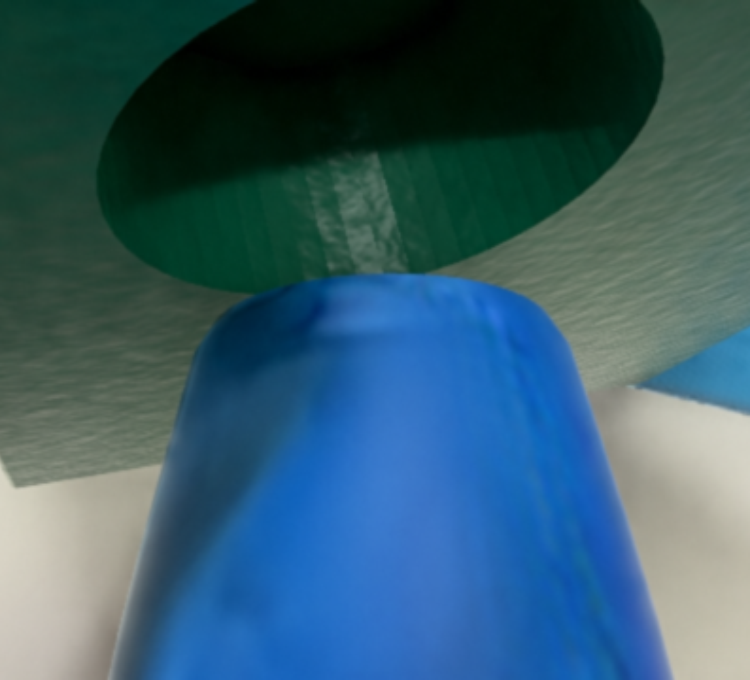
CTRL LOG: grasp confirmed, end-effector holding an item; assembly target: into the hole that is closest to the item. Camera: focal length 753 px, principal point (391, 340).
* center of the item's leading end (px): (381, 331)
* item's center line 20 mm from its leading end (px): (388, 581)
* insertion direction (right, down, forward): [-0.24, -0.92, 0.31]
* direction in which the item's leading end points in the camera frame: [-0.03, -0.94, 0.33]
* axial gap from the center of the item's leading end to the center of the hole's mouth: 7.4 mm
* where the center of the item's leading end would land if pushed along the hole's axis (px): (361, 253)
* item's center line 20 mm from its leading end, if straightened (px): (444, 573)

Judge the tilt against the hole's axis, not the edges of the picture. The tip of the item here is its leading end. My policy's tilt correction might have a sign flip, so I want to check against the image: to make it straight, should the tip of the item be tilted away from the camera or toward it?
The tip should be tilted toward the camera.

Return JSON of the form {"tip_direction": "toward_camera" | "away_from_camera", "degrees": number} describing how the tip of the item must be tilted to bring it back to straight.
{"tip_direction": "toward_camera", "degrees": 2}

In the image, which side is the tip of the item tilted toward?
Right

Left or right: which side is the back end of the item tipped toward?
Left

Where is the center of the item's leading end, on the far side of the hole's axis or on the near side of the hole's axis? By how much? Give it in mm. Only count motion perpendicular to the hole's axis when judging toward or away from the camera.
far side, 11.5 mm
